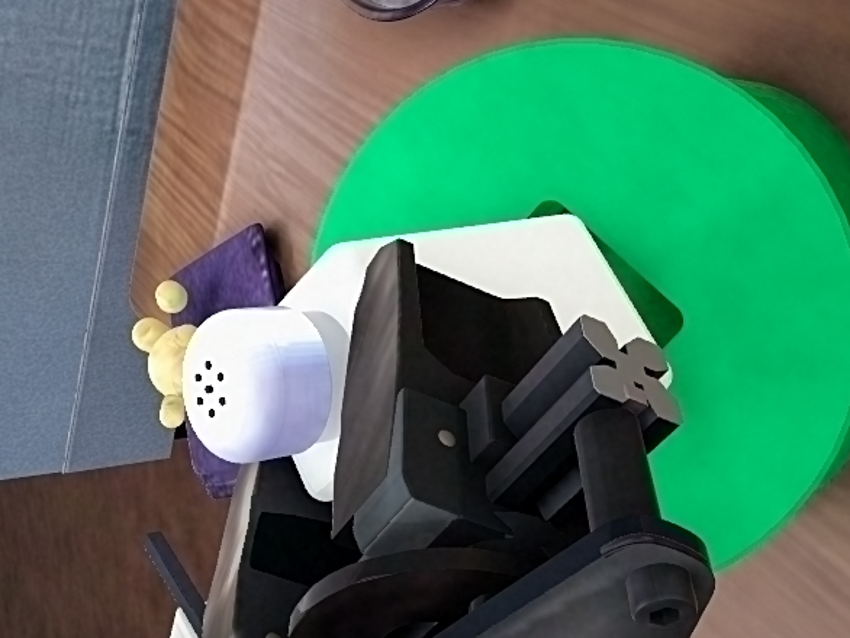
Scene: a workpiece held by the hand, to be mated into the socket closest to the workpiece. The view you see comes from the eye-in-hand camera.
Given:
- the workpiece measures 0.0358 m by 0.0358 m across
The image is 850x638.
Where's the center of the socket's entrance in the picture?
[555, 322]
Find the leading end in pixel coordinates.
[564, 345]
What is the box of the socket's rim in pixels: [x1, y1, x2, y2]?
[433, 193, 690, 451]
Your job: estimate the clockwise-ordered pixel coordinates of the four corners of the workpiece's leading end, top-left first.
[466, 317], [580, 210], [683, 378], [548, 474]
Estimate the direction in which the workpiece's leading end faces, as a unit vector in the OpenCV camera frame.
[0.75, -0.04, 0.66]
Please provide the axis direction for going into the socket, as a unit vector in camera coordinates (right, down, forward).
[0.40, -0.06, 0.91]
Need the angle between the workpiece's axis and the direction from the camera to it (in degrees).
39
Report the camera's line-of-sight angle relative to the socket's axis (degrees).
15
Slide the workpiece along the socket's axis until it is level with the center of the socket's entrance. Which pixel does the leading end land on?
[583, 335]
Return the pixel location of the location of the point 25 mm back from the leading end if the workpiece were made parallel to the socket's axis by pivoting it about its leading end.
[528, 362]
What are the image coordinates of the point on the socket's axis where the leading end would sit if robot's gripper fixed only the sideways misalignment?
[534, 331]
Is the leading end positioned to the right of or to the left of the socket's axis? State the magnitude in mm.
5.6 mm right
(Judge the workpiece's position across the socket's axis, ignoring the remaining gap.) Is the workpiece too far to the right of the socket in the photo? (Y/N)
Y
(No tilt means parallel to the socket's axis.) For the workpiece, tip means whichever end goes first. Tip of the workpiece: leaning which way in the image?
Right
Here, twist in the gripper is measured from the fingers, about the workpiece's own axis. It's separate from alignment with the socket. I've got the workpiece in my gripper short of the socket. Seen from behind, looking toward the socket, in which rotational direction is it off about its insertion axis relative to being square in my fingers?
Clockwise
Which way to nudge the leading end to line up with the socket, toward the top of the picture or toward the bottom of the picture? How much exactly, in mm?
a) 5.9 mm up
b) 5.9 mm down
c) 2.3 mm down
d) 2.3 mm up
d
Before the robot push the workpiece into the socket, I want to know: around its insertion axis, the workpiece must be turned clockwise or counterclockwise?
Counterclockwise
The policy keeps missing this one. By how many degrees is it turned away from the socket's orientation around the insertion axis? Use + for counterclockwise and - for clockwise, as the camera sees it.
-11°
